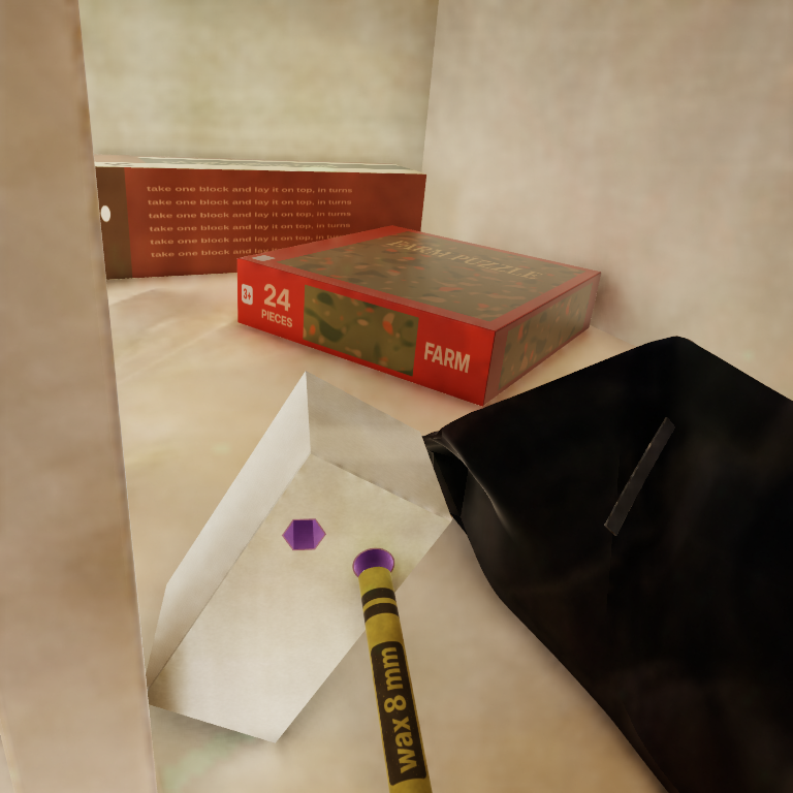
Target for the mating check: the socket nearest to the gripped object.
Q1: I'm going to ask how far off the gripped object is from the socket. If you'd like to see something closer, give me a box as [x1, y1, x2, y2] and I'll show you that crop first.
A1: [270, 490, 460, 680]
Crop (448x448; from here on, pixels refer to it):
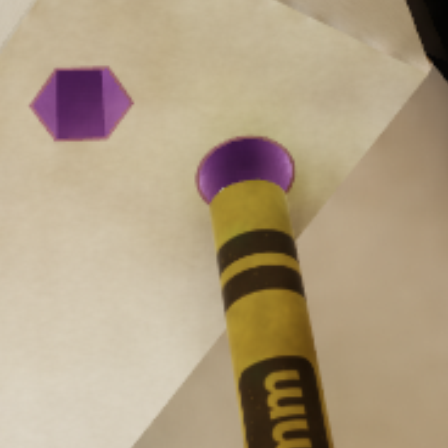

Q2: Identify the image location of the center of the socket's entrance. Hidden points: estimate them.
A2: (245, 175)

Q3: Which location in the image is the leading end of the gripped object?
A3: (247, 200)

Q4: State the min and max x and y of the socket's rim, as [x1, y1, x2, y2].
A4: [199, 138, 291, 212]

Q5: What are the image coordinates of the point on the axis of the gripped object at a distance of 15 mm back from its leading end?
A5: (269, 332)

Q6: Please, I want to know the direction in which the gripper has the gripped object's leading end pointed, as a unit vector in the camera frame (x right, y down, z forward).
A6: [-0.17, -0.65, 0.74]

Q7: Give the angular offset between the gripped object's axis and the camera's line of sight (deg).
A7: 56

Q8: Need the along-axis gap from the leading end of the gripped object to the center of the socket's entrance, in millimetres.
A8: 3.9

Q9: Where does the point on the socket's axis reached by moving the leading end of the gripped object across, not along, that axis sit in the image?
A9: (250, 200)

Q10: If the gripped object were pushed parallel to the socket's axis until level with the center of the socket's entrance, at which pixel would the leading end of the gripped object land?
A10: (243, 176)

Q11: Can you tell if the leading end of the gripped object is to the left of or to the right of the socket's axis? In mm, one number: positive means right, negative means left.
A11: -0.2

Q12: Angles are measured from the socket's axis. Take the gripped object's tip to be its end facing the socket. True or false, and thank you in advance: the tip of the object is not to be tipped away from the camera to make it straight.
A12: False

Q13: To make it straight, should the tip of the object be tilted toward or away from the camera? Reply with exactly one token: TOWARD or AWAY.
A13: AWAY

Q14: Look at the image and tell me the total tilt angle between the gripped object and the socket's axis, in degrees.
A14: 15
